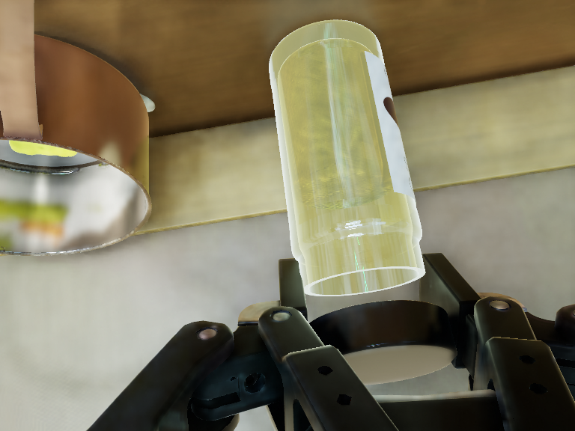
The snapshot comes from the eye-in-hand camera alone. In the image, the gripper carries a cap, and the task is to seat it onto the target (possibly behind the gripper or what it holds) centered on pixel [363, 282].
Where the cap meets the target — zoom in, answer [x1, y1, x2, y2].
[250, 200, 470, 420]
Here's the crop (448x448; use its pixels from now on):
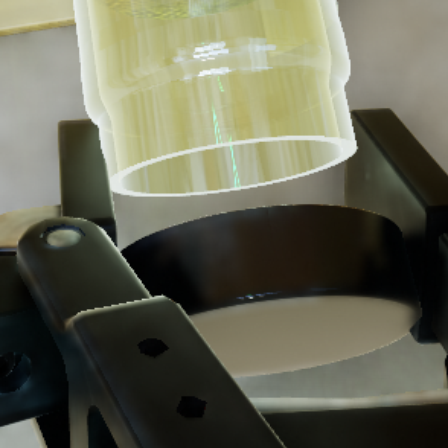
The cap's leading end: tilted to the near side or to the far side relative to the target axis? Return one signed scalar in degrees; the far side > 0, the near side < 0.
12
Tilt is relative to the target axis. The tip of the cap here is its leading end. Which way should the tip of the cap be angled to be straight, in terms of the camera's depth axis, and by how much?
Toward the camera, 12°
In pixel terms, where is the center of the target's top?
[229, 169]
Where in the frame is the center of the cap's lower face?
[250, 260]
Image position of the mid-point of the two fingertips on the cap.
[222, 166]
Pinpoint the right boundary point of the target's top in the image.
[357, 149]
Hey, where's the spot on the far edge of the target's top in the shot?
[233, 190]
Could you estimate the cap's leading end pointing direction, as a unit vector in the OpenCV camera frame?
[-0.08, -0.85, 0.53]
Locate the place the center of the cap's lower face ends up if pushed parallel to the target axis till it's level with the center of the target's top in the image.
[234, 168]
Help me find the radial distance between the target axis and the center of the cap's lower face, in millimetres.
1
